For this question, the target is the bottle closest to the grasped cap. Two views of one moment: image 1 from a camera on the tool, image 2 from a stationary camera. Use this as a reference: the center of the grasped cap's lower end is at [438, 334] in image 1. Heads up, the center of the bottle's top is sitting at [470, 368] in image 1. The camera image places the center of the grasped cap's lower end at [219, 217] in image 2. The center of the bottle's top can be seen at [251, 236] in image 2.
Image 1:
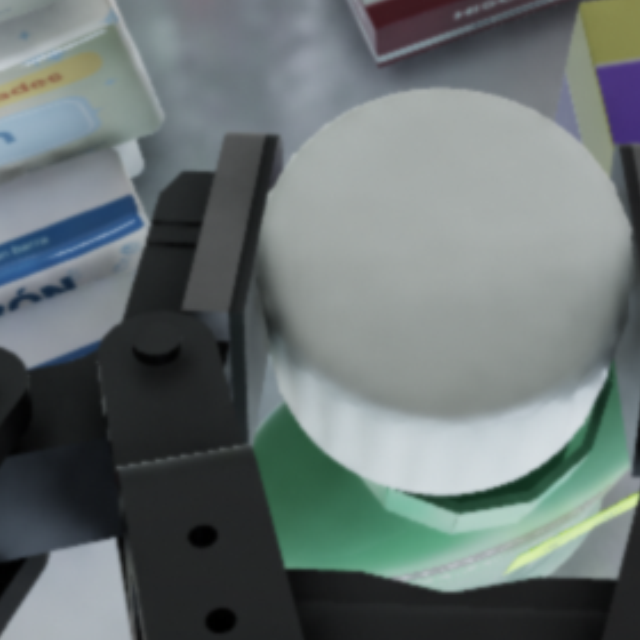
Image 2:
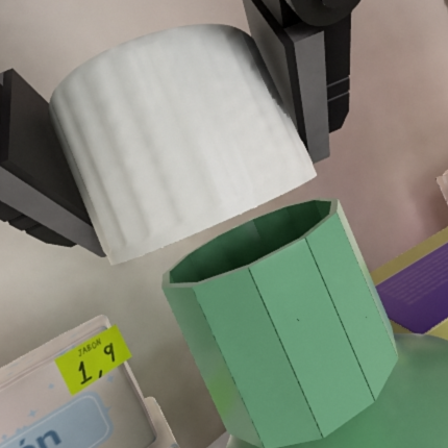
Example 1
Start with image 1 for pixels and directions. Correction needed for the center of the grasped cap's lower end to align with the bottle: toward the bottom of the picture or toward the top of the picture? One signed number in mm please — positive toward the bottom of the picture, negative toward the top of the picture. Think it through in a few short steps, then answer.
Lower end at [438, 334], bottle at [470, 368]
Gap along the axis ≈ 5.5 mm
Pushed straight on, it lands at [437, 343]
Its miss has a component of 25.2 px toward the top of the picture
Scale that way ≈ 7.57 px/mm
Offset = 25.2 / 7.57 = 3.3 mm
So: +3.3
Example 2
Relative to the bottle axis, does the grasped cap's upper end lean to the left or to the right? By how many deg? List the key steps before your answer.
Lower end at [438, 334]
30 mm back along its center line: [447, 258]
If it were straight, that would be at [447, 279]
The difference has a component of 0.8 px to the right
At about 8.92 px/mm, that's 0.8 / 8.92 = 0.1 mm
Its upper end leans asin(0.1 / 30) = 0° that way
So: 0 degrees
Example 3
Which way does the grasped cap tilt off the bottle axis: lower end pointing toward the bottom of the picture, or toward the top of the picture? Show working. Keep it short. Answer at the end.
Lower end at [438, 334]
30 mm back along its center line: [447, 258]
If it were straight, that would be at [447, 279]
The difference has a component of 21.4 px toward the top of the picture
At about 8.73 px/mm, that's 21.4 / 8.73 = 2.5 mm
Its upper end leans asin(2.5 / 30) = 5° that way, so its lower end points toward the bottom of the picture
So: down
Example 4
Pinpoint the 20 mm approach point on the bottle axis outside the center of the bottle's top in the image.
[478, 337]
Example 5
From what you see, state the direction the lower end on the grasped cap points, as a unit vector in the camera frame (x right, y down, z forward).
[-0.01, 0.43, 0.90]
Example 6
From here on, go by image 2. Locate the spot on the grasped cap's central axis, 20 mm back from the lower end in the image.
[181, 128]
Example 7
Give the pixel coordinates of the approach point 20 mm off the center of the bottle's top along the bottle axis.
[210, 143]
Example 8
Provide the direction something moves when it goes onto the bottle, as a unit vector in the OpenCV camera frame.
[0.39, 0.92, 0.06]
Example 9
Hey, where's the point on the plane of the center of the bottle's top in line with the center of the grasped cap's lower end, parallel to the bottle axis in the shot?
[230, 242]
